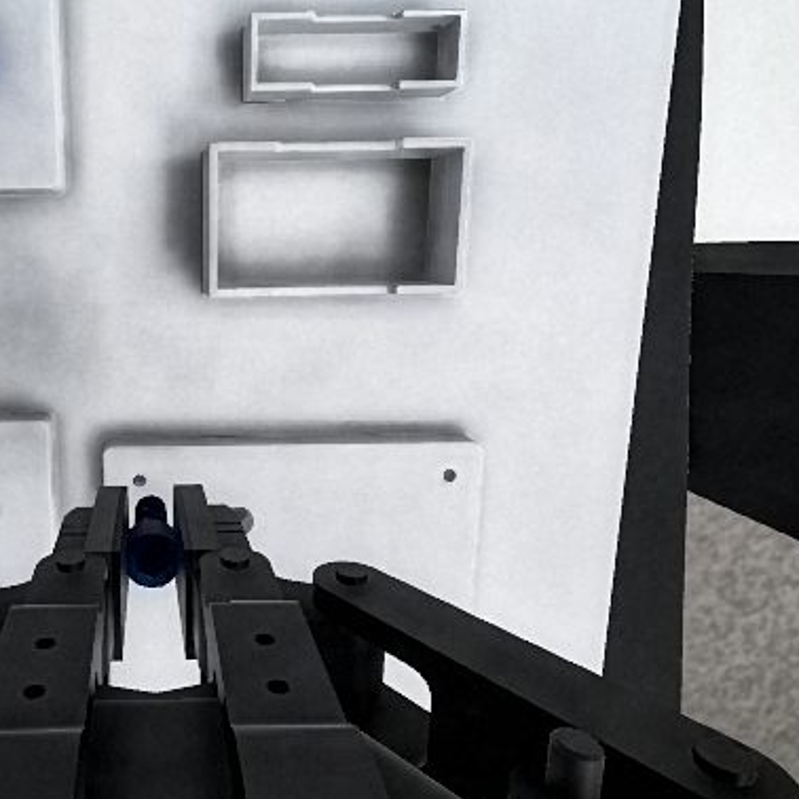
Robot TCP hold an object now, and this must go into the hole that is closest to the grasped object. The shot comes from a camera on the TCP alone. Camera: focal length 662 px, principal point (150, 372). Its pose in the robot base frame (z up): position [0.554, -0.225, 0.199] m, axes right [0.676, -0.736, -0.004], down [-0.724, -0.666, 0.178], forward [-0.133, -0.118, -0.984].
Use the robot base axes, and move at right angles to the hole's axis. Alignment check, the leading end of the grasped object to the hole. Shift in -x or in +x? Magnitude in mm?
+x, 7.1 mm
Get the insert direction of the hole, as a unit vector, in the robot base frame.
[0.00, 0.00, -1.00]
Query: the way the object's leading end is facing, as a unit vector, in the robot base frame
[-0.01, 0.01, -1.00]
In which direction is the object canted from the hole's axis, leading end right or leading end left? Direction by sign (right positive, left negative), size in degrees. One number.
-1
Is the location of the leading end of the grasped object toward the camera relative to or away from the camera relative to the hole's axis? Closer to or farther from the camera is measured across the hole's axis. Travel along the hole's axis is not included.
toward
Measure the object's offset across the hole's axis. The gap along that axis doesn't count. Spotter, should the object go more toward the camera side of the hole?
No
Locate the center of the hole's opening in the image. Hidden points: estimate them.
(238, 521)
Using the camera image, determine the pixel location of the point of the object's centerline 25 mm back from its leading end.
(151, 554)
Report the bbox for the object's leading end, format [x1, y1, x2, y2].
[134, 494, 166, 525]
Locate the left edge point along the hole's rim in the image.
(223, 524)
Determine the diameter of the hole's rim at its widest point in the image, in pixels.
30 px
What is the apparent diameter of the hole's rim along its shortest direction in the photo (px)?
28 px
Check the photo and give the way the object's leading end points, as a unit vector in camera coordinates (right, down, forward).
[-0.01, -0.18, 0.98]
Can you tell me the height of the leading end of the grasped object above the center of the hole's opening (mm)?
25.8 mm
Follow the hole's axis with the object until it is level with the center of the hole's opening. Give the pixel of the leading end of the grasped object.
(150, 476)
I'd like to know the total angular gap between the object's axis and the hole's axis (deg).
1 degree
